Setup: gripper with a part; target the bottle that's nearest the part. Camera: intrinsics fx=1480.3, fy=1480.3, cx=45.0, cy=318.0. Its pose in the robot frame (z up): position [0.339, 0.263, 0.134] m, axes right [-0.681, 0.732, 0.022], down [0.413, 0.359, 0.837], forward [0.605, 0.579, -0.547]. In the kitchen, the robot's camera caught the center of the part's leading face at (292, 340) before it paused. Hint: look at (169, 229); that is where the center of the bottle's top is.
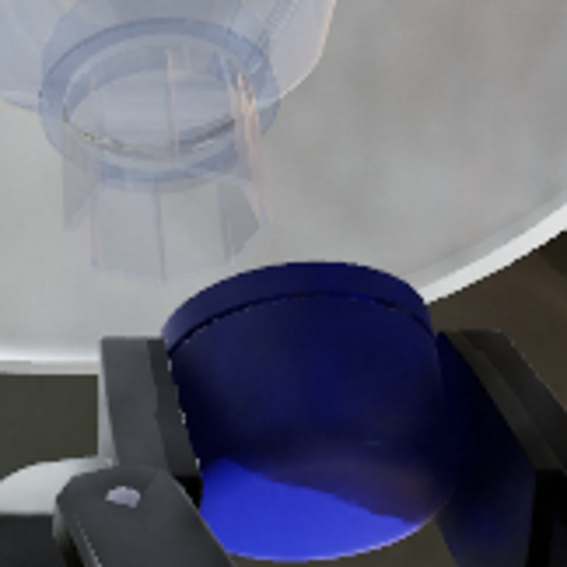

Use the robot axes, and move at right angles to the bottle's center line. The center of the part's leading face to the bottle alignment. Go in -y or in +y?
-y
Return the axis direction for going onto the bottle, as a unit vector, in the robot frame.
[0.00, 0.00, -1.00]
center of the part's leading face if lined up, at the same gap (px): (180, 363)
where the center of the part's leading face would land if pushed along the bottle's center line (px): (274, 204)
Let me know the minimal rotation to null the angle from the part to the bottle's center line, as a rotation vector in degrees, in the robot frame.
[0, 1, 0]
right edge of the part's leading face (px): (430, 325)
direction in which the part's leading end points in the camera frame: [-0.03, -0.83, 0.56]
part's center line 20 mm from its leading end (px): (314, 495)
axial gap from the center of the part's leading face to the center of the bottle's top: 19.9 mm
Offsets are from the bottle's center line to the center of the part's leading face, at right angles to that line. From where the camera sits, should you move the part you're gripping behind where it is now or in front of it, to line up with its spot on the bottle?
Behind
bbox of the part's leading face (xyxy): [157, 261, 429, 409]
